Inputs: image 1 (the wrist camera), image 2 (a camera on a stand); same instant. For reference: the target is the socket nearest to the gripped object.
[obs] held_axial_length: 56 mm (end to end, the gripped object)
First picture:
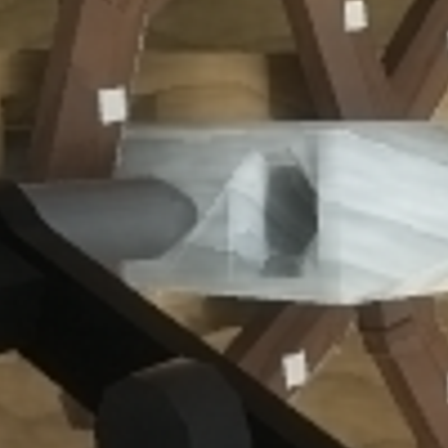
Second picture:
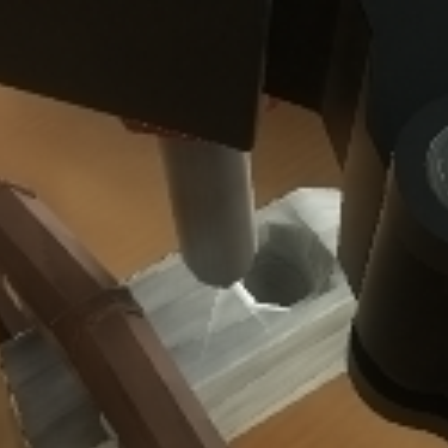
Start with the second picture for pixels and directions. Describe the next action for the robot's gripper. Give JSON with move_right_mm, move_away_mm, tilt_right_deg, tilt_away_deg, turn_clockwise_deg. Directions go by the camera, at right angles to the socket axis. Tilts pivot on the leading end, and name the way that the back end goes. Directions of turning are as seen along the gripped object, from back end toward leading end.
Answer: {"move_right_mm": 4.9, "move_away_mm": 3.3, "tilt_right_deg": 3, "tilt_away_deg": 3, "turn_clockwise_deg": 0}
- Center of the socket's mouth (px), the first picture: (272, 211)
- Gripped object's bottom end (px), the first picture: (189, 213)
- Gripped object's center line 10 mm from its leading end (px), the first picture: (83, 222)
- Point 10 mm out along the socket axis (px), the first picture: (175, 219)
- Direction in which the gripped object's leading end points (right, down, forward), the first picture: [0.76, 0.04, 0.65]
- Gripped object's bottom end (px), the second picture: (223, 277)
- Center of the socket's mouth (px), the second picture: (278, 265)
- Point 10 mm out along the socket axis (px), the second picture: (280, 196)
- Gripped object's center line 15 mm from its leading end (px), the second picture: (207, 173)
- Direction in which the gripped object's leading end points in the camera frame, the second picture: [-0.06, 0.49, 0.87]
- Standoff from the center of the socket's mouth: 3.0 mm
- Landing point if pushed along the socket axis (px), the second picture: (224, 296)
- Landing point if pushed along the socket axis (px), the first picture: (217, 211)
